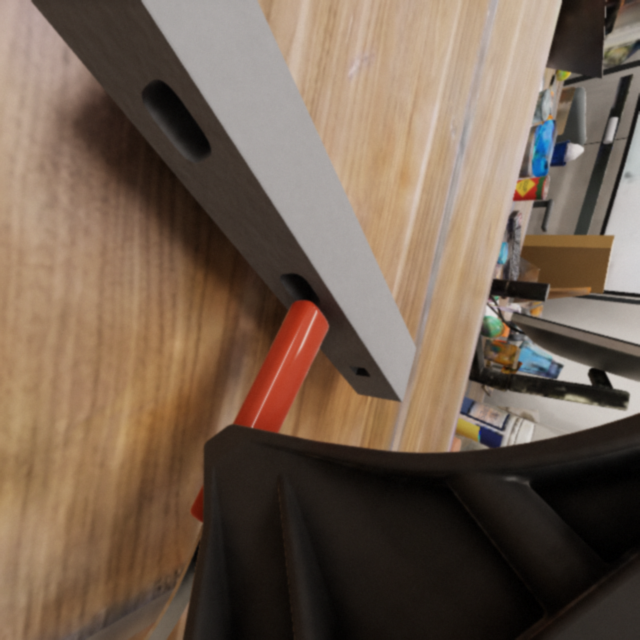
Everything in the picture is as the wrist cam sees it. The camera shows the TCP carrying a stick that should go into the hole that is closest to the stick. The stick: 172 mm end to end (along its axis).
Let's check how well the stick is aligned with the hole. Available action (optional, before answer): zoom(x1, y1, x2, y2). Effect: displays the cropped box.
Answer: zoom(210, 230, 440, 460)
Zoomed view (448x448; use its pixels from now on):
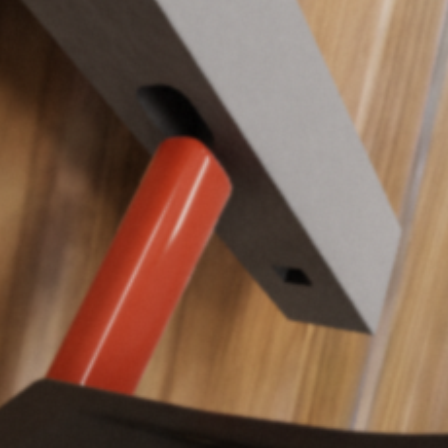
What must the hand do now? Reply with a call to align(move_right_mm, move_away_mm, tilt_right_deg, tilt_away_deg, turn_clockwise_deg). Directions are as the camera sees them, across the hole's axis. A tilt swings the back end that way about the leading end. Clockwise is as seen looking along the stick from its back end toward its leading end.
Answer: align(-9.4, -3.7, 0, 0, 0)
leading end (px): (201, 157)
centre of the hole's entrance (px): (175, 118)
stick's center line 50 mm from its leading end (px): (101, 358)
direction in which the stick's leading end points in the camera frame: [0.37, -0.79, 0.49]
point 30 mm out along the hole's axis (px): (117, 226)
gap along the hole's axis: 4.0 mm
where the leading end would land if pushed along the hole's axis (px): (207, 144)
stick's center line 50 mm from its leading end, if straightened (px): (102, 358)
